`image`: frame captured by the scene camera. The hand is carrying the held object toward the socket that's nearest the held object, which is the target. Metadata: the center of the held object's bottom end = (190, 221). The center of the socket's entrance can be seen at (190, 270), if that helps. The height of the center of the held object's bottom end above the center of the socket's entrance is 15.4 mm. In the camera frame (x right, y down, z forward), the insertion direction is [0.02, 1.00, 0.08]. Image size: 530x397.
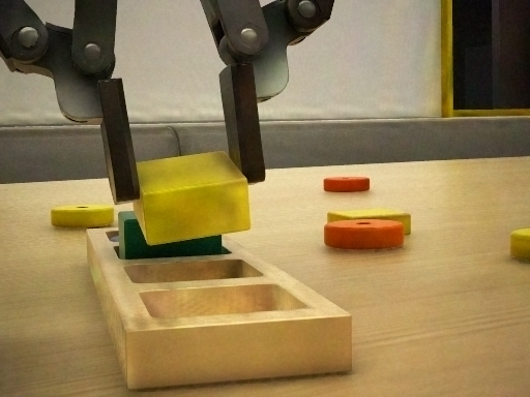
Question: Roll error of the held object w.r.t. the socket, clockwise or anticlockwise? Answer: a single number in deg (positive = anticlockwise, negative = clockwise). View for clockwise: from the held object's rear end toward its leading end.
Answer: 1
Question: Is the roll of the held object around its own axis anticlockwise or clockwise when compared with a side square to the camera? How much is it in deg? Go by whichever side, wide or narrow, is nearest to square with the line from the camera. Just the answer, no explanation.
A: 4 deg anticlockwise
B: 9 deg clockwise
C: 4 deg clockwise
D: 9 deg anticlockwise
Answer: D
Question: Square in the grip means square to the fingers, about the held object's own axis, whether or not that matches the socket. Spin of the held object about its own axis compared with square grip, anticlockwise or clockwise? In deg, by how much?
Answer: 1 deg anticlockwise
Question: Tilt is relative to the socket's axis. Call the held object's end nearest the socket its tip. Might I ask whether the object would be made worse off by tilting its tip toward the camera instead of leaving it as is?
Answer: No
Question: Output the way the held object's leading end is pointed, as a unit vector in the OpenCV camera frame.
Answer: [0.07, 0.94, 0.33]
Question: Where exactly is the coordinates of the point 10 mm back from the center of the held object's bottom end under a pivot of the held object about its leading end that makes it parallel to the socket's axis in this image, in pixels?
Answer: (189, 189)
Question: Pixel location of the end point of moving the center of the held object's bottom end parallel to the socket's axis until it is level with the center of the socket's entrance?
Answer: (192, 270)
